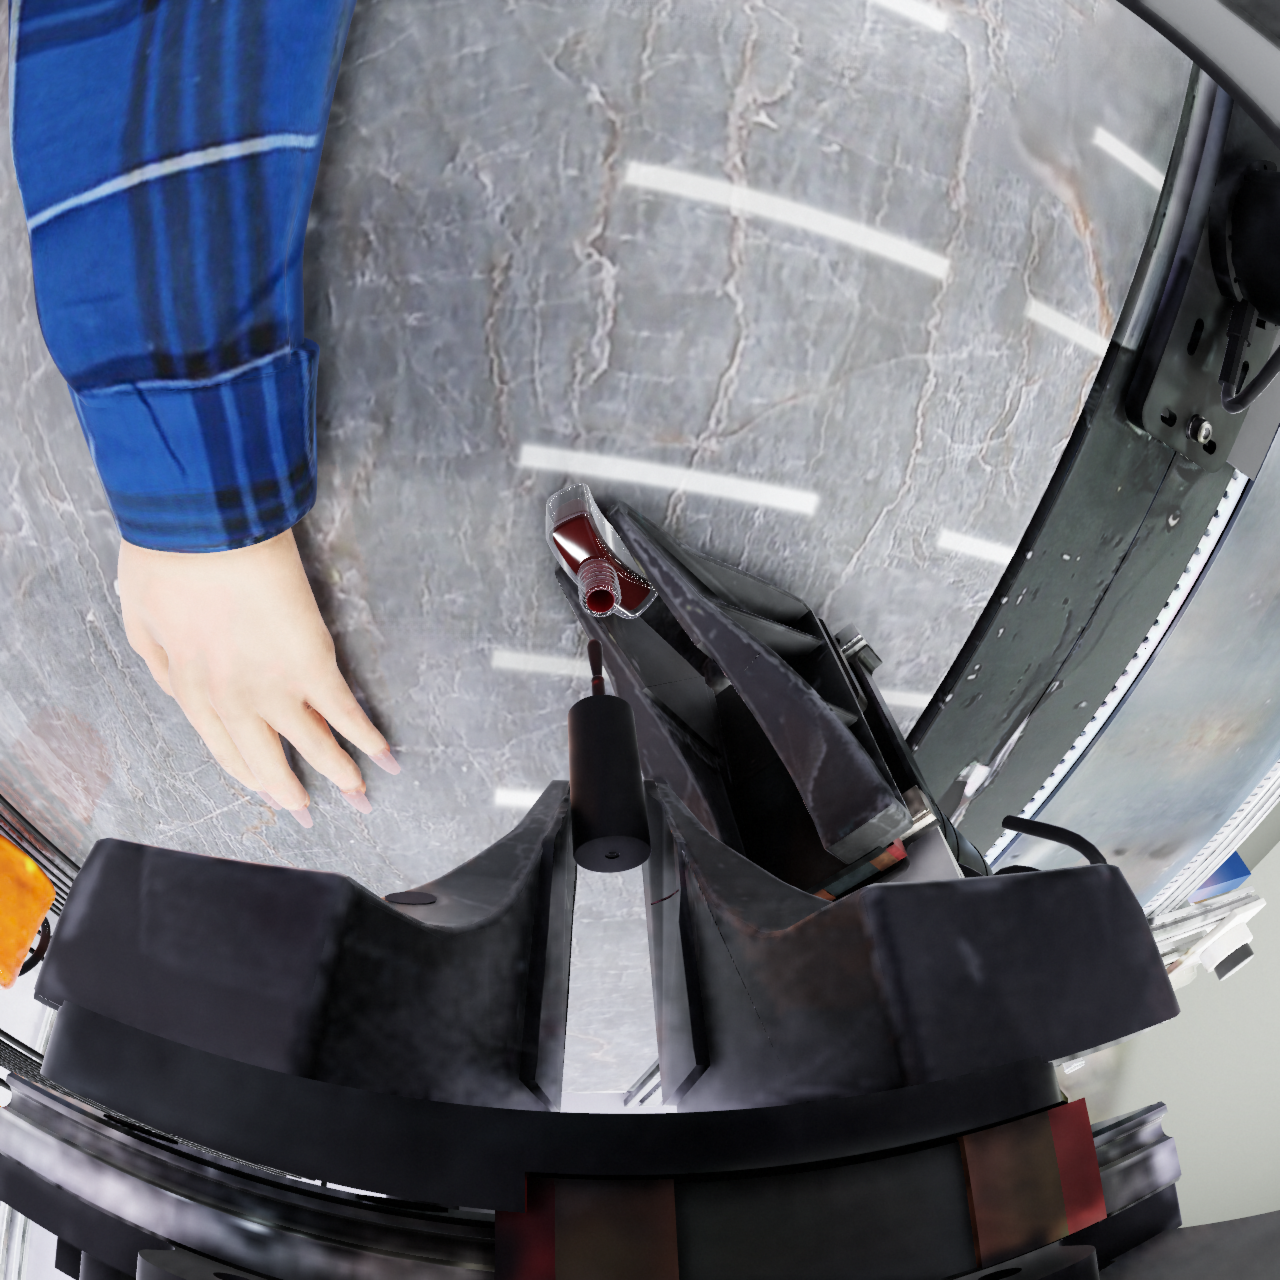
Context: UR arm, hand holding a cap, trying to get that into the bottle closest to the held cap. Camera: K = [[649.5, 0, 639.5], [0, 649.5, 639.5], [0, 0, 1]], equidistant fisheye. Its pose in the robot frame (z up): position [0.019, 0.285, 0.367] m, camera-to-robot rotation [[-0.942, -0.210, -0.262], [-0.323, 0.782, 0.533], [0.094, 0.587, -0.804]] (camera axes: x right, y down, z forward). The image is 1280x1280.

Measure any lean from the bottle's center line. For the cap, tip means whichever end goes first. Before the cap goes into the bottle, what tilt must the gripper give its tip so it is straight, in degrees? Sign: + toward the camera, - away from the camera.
-6°
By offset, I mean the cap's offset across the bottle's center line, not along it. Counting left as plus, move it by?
-2 mm
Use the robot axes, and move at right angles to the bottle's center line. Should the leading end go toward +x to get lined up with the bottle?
no
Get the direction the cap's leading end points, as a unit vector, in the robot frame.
[0.04, -0.09, -0.99]
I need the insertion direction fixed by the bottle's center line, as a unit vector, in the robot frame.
[0.00, 0.00, -1.00]
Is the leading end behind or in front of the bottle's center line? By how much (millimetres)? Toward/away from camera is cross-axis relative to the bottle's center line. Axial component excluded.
0 mm
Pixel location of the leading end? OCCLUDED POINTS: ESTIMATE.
[594, 643]
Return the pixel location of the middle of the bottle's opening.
[600, 601]
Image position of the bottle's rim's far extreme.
[601, 612]
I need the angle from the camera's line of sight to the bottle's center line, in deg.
33
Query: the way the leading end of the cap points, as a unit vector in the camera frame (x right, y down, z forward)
[-0.10, -0.66, 0.74]
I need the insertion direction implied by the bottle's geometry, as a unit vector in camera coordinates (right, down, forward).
[-0.09, -0.59, 0.80]
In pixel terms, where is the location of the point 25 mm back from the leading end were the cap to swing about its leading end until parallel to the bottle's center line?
[598, 709]
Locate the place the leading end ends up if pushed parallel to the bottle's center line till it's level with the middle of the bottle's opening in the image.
[591, 601]
